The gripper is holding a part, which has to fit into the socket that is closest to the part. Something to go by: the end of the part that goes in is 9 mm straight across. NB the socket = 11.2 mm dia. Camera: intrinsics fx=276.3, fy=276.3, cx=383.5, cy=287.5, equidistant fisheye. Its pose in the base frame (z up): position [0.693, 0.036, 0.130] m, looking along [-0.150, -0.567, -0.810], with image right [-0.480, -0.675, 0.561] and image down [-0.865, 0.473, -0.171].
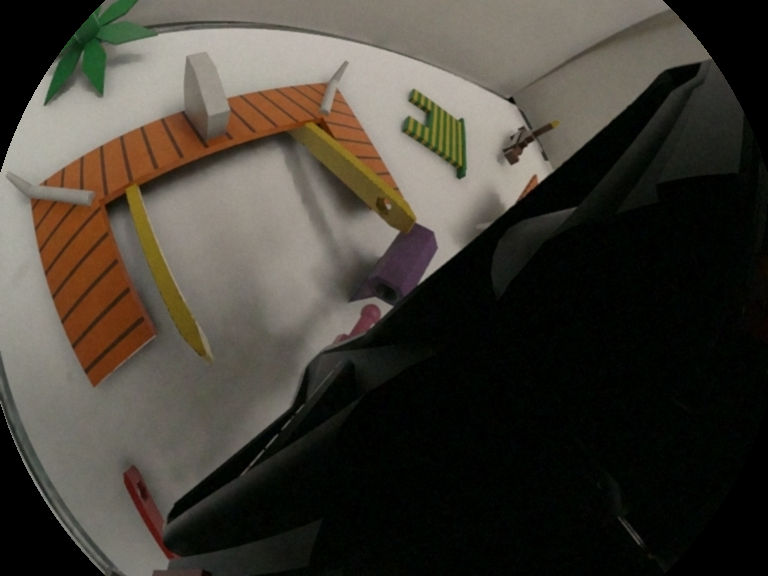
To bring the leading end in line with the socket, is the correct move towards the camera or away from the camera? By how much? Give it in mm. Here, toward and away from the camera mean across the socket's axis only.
towards, 6.8 mm

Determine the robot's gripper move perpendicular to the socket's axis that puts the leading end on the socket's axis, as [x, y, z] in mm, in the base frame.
[2.2, 0.8, 6.4]

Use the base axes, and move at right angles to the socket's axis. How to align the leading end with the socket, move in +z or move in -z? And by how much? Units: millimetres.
+z, 6.4 mm

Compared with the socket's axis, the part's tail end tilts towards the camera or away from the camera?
towards

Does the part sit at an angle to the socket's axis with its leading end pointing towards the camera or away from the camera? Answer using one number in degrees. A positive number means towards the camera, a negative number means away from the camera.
-7

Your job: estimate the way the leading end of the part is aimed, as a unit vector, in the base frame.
[0.29, -0.95, -0.12]

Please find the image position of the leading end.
x=375, y=306

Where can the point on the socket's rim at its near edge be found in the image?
x=389, y=286

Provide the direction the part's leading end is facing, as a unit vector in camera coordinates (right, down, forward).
[0.44, -0.68, 0.59]

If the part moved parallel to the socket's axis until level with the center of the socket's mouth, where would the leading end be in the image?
x=381, y=297
